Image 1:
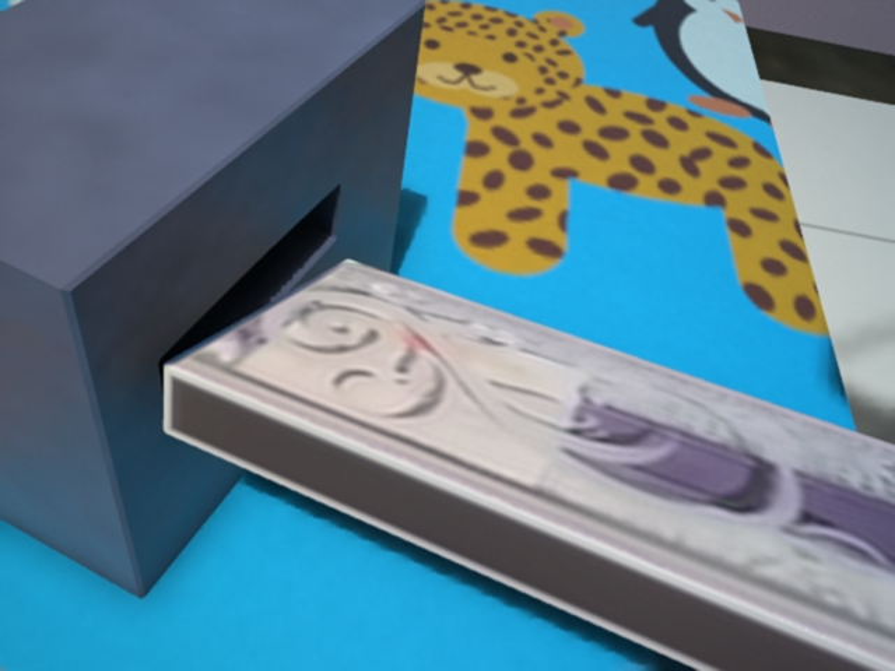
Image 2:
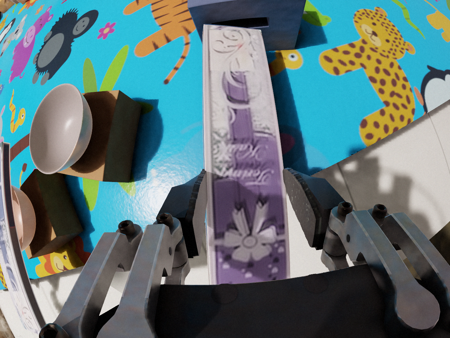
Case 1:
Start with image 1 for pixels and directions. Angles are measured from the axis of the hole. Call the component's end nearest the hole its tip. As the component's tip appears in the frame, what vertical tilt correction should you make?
Tip tilted up
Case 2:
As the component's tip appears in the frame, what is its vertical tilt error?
Tip tilted down
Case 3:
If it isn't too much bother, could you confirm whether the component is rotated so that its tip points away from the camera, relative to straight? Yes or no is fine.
Yes
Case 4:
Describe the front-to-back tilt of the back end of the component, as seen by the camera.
Leaning toward the camera
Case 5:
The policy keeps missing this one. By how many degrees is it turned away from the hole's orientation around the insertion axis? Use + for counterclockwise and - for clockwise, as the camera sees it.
-18°
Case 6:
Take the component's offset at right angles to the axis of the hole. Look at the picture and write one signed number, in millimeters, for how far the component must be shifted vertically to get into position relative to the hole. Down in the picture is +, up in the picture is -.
-6.0 mm
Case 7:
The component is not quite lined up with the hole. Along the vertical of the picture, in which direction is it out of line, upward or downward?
Downward
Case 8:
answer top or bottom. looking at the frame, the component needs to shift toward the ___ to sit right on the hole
top
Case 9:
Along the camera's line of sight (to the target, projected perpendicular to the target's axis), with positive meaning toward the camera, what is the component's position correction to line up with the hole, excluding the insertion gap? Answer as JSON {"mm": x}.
{"mm": -4.6}
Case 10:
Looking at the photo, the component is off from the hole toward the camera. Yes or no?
Yes
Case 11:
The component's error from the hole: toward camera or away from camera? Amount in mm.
Toward camera, 4.6 mm.
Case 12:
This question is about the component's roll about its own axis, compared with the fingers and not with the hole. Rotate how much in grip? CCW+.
+13°
